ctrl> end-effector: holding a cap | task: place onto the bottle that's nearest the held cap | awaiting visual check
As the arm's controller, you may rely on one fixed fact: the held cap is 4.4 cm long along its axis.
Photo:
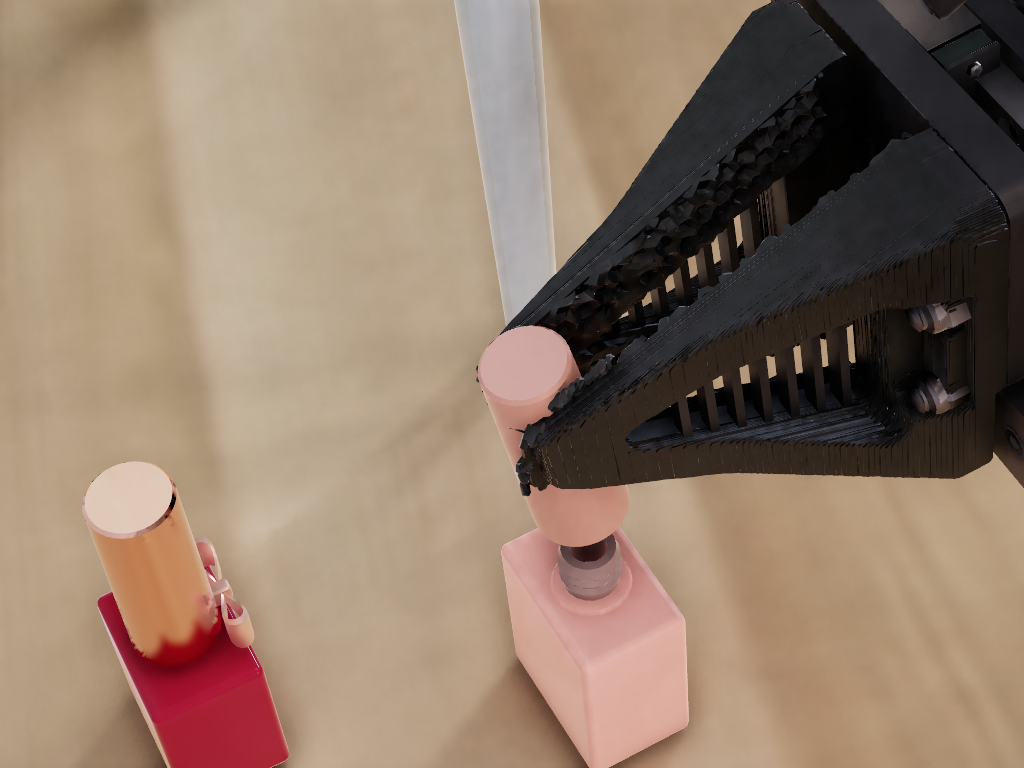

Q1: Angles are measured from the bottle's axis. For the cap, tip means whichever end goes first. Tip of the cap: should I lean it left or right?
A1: Left.

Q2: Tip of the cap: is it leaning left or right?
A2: Right.

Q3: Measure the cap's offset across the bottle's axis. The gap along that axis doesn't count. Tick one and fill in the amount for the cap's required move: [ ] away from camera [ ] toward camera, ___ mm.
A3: Toward camera, 1.9 mm

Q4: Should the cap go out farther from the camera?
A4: No

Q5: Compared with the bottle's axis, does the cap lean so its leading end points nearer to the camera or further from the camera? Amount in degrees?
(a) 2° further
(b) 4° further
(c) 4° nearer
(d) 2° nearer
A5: b

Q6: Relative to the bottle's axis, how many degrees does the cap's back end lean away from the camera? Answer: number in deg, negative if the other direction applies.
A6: -4
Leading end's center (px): (580, 503)
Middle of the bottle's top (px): (588, 546)
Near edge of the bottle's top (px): (590, 570)
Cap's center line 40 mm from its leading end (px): (529, 376)
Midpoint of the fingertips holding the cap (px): (508, 427)
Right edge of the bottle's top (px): (617, 543)
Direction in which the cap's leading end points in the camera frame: [0.23, 0.55, 0.80]
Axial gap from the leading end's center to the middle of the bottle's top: 10.4 mm
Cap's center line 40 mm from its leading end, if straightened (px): (566, 357)
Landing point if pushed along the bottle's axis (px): (584, 537)
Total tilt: 10°
